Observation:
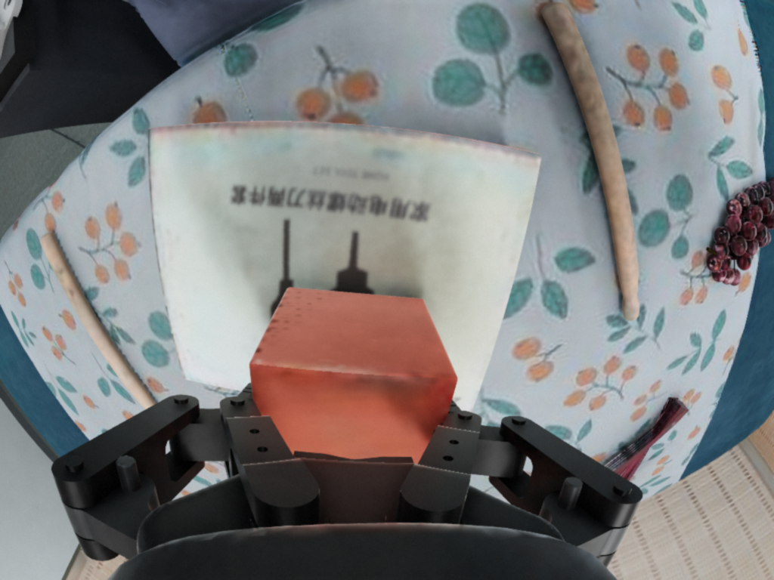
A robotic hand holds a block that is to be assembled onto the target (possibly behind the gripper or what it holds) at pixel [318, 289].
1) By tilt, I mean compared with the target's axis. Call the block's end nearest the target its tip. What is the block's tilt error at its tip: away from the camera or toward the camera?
The tip is off by 6° away from the camera.
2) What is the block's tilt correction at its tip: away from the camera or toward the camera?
The tip needs 6° toward the camera.
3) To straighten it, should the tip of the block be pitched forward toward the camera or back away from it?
The tip should be pitched forward toward the camera.
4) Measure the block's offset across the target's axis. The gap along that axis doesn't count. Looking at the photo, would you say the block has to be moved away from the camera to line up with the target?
No
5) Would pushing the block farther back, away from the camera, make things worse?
Yes
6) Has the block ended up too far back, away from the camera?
Yes
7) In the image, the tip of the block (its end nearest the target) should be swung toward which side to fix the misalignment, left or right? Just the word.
right
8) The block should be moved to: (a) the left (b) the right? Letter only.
a
